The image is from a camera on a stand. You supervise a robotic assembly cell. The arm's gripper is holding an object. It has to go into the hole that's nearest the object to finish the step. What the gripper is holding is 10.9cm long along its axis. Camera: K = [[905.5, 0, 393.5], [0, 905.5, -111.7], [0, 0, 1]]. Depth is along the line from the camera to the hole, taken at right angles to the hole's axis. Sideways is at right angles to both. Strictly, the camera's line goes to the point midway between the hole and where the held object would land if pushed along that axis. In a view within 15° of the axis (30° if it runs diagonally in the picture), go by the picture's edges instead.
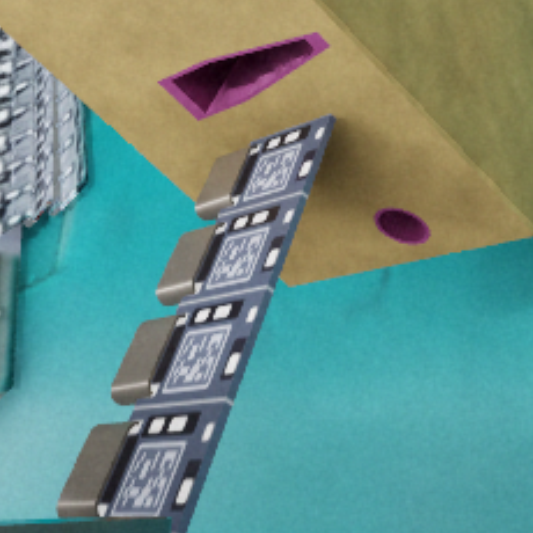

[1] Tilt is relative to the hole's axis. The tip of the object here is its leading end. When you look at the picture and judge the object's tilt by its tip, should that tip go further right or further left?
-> The tip should go further right.

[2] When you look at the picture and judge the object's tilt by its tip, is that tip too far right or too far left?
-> The tip is too far left.

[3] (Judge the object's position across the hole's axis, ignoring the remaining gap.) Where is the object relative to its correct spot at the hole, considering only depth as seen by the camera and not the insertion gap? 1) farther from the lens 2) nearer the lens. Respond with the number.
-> 1

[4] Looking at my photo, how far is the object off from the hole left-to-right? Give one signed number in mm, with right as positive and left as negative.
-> +7.3 mm

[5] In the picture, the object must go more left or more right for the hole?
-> More left
